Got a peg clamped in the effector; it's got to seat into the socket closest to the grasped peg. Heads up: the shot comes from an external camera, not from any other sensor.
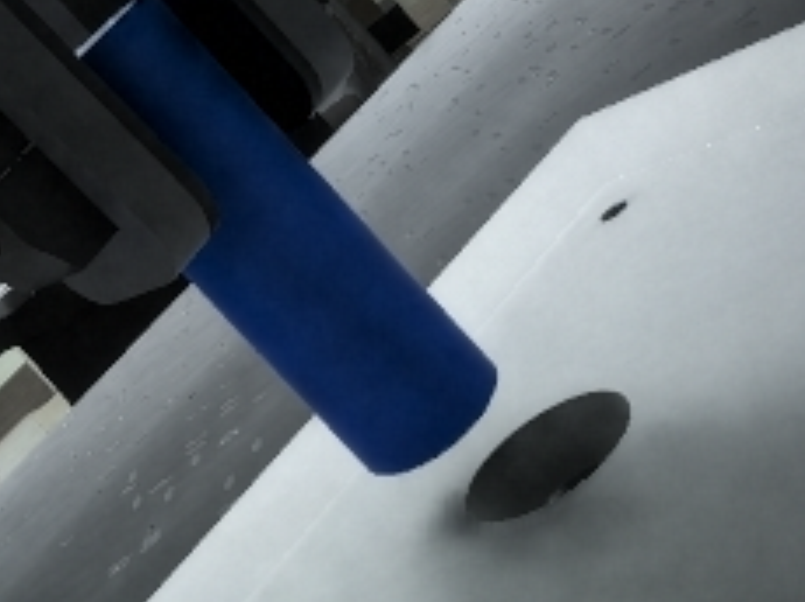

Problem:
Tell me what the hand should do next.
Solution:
Swing the peg's rear end 4° away from the camera, pivoting on its lower end. Move the peg 5.7 mm right and 5.8 mm towards the camera. Then push it straight in.

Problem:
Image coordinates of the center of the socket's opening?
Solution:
[544, 453]

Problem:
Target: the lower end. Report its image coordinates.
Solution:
[432, 419]

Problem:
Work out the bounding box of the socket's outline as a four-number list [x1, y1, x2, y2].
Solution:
[466, 390, 628, 520]

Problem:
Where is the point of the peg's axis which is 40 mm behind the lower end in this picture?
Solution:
[151, 116]

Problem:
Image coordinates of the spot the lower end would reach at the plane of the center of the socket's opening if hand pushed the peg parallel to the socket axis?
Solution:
[478, 472]
